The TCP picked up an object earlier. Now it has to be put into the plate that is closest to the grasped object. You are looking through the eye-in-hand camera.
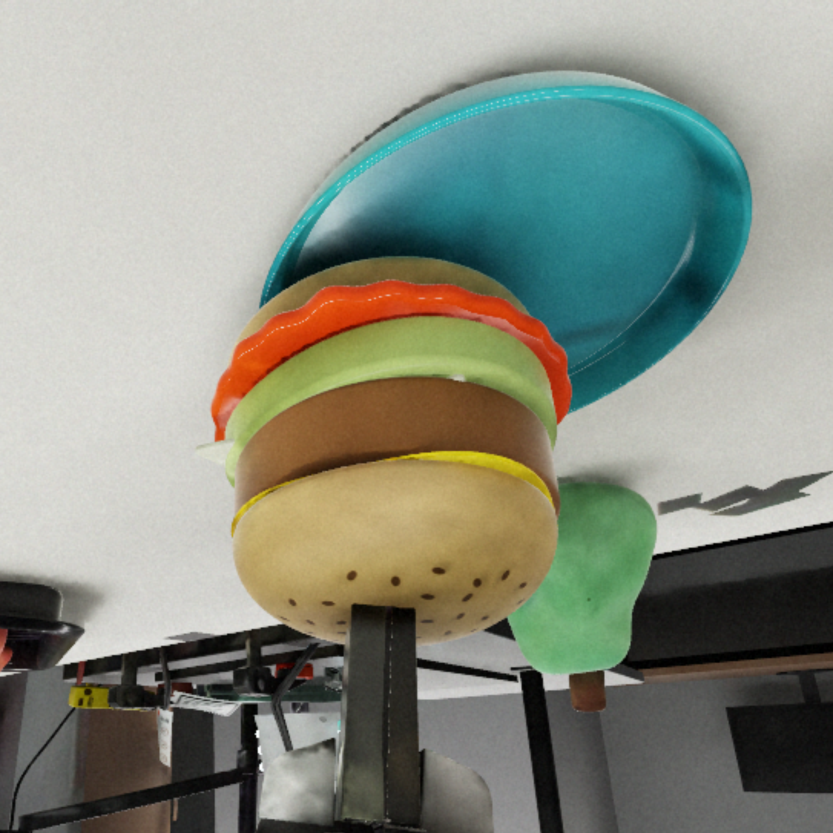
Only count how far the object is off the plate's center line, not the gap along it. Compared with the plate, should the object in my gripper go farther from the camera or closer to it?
It should go closer to the camera.
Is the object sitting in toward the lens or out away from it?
out
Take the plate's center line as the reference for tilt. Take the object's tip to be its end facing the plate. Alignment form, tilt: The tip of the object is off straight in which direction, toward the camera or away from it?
The tip is off straight by 3.7° away from the camera.
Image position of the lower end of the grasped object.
[375, 379]
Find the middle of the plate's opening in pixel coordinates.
[480, 335]
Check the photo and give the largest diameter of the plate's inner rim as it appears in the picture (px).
499
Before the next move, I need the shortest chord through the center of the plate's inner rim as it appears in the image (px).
308
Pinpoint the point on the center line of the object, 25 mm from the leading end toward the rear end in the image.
[382, 473]
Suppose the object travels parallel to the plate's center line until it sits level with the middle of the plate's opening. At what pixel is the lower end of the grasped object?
[374, 362]
